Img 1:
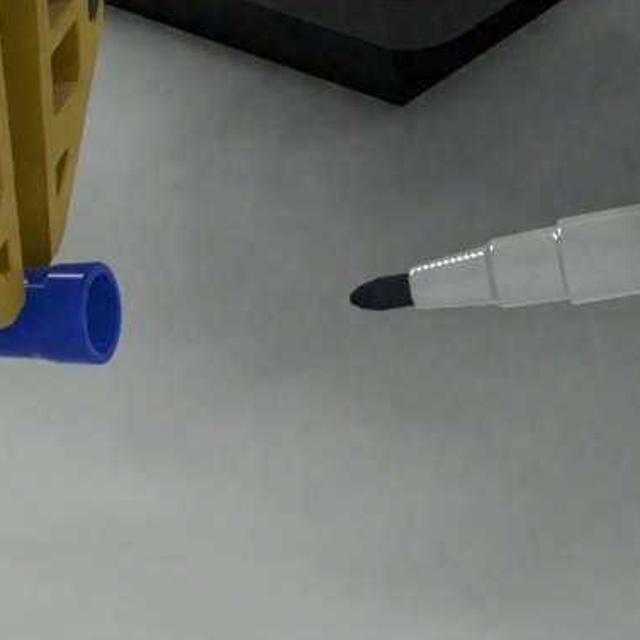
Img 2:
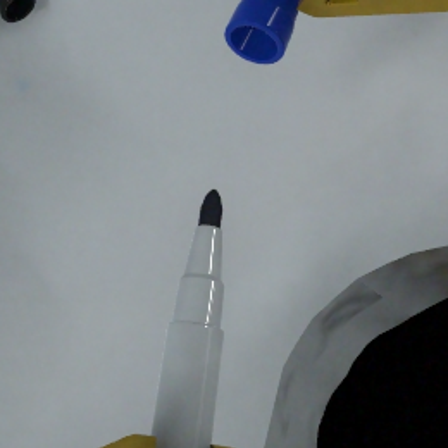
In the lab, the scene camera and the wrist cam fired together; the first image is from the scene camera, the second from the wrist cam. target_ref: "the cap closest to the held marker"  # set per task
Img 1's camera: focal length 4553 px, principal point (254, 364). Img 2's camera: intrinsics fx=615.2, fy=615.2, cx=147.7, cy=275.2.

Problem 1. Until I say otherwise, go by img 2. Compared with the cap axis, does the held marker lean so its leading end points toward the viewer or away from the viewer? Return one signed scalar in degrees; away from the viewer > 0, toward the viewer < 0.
1

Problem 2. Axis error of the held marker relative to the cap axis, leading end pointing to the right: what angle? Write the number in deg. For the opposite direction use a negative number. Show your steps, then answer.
Leading end at (214, 189)
30 mm back along its center line: (195, 331)
If it were straight, that would be at (155, 320)
The difference has a component of 40.4 px to the right
At about 5.05 px/mm, that's 40.4 / 5.05 = 8.0 mm
Its rear end leans asin(8.0 / 30) = 15° that way, so its leading end points to the left
Answer: -15

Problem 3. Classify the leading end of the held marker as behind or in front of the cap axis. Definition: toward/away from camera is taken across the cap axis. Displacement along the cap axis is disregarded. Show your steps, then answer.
Img 2: leading end at (214, 189), cap at (253, 44)
Img 1: leading end at (349, 299), cap at (102, 313)
Let g be the gap along the axis, d the offset away from img 2's camera, and s the offset to the right in img 2
s ≈ 5.1 mm
In img 2 it looks 28.7 mm out along the axis: 0.83 g + 0.55 d - 0.01 s = 28.7
In img 1 it looks -1.7 mm across the axis (down is positive): 0.83 d - 0.56 s = -1.7
Solving: g = 33.7 mm, d = 1.4 mm
Answer: Behind
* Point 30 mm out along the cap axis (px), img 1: (310, 312)
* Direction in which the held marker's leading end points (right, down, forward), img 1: [-0.97, 0.17, 0.16]
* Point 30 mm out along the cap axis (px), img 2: (199, 162)
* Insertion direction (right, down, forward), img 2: [0.41, -0.89, 0.19]
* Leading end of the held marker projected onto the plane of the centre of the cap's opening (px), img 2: (273, 57)
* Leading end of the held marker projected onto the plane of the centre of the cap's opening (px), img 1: (117, 300)

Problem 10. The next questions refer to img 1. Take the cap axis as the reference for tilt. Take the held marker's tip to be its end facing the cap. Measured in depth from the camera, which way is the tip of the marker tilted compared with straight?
Toward the camera

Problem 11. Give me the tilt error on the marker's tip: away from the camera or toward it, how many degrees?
Toward the camera, 12°
